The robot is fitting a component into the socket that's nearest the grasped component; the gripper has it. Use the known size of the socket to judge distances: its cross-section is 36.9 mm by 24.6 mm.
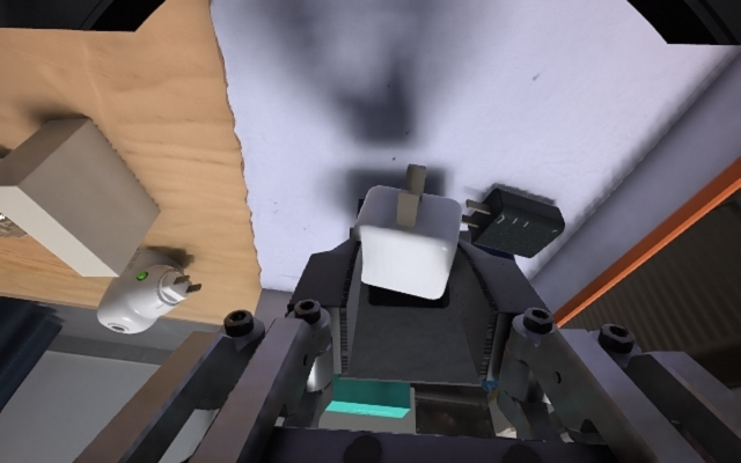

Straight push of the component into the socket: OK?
Not yet. Tilt the component's back end 17° toward the bottom of the picture, pivoting on its leading end. Roll it 13° anticlockwise, as seen from its back end. Move the component 0.29 cm to the right and 0.07 cm toward the bottom of the picture. Then slide it straight in.
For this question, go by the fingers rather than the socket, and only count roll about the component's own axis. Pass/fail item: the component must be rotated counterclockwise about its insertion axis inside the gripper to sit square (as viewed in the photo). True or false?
True
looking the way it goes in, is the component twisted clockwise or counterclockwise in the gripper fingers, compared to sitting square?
clockwise
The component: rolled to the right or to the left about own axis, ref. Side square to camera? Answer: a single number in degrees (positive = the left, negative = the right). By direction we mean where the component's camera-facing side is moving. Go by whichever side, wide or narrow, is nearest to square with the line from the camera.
+8
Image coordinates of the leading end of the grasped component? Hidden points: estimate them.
(403, 271)
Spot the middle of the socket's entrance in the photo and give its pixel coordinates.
(408, 280)
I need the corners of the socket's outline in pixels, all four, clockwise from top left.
(369, 253), (448, 255), (450, 308), (366, 305)
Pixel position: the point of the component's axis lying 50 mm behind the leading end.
(412, 184)
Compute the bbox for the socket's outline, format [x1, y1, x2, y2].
[366, 253, 450, 308]
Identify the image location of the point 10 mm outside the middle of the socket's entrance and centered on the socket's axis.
(410, 274)
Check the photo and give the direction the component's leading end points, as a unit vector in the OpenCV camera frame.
[0.02, 0.63, 0.78]
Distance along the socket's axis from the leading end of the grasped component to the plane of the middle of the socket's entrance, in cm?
Hard to tell when looking along the axis: about 0.00 to 1.70 cm. A side view would settle it.
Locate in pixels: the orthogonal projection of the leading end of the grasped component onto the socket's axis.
(410, 272)
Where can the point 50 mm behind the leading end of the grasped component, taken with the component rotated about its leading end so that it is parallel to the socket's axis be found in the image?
(412, 224)
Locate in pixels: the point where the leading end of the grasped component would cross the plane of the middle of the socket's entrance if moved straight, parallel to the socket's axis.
(402, 278)
